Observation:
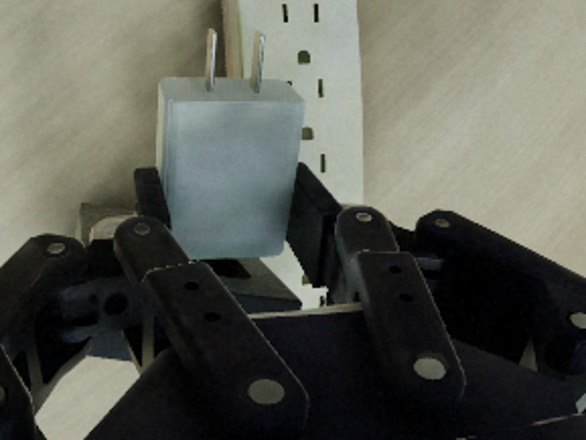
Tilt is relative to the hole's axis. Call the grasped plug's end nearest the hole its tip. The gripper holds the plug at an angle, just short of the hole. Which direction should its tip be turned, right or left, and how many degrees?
Left, 5 degrees
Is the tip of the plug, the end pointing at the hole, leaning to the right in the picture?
Yes
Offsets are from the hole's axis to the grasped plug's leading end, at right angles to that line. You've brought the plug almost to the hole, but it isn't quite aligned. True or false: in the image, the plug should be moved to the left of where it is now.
True
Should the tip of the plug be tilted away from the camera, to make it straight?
No
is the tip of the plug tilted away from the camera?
yes
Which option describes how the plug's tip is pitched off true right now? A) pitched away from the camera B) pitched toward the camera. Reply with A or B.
A
